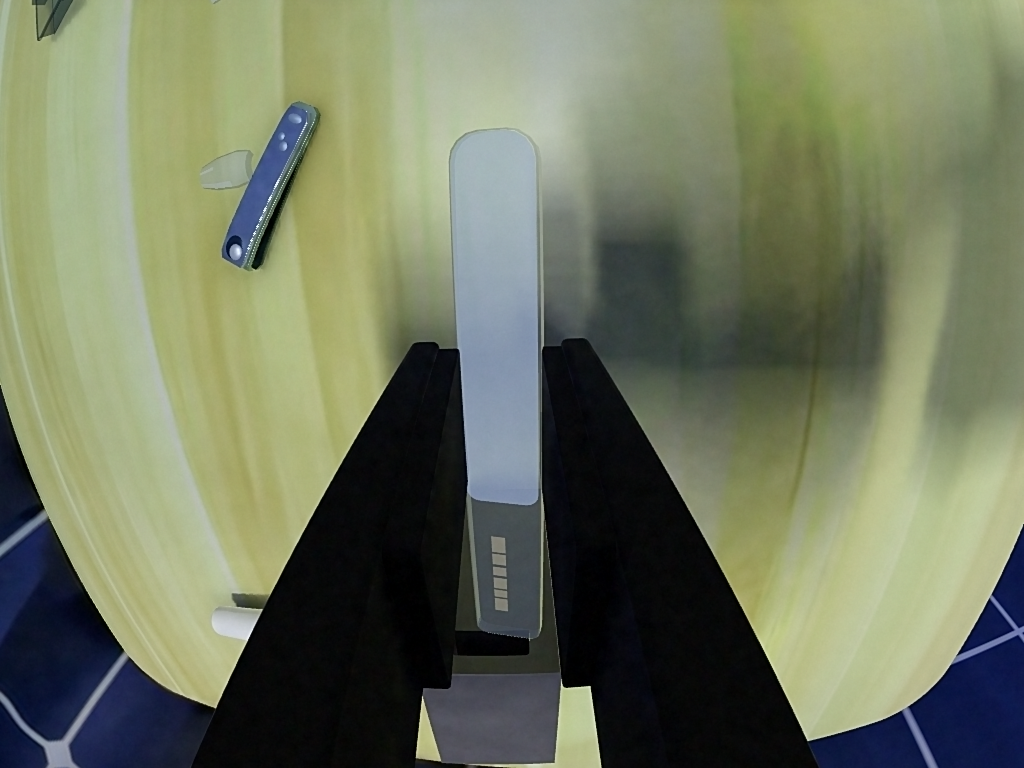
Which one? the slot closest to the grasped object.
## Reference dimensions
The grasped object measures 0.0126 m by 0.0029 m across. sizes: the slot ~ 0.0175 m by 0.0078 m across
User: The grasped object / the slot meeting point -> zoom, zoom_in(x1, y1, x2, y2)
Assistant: zoom_in(290, 378, 680, 768)
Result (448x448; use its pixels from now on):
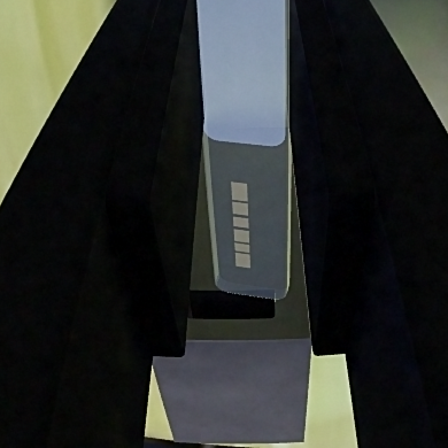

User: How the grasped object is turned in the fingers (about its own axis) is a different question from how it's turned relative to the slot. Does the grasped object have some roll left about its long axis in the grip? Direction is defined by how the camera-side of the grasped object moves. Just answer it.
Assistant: yes

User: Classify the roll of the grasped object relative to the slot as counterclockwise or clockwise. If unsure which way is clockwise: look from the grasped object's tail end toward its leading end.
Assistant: clockwise

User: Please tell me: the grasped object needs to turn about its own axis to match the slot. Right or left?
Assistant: right

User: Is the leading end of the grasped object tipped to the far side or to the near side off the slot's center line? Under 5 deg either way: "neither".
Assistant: neither

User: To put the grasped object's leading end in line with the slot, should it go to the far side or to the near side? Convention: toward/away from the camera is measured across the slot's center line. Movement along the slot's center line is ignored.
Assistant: far side

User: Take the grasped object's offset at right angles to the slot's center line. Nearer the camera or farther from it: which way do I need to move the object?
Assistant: Farther from it.

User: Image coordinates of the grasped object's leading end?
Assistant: [252, 291]

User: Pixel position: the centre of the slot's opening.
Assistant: [230, 304]

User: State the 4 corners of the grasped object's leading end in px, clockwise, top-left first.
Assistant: [220, 280], [288, 290], [285, 301], [215, 291]

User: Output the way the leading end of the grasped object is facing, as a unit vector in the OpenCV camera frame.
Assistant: [0.02, 0.95, 0.32]

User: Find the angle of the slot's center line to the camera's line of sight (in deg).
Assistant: 41

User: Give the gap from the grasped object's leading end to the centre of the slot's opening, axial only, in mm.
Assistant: 12.0

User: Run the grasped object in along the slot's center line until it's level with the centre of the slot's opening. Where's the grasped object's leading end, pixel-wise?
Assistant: [254, 331]

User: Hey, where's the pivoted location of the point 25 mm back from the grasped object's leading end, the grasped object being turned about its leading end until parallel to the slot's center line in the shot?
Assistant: [247, 180]
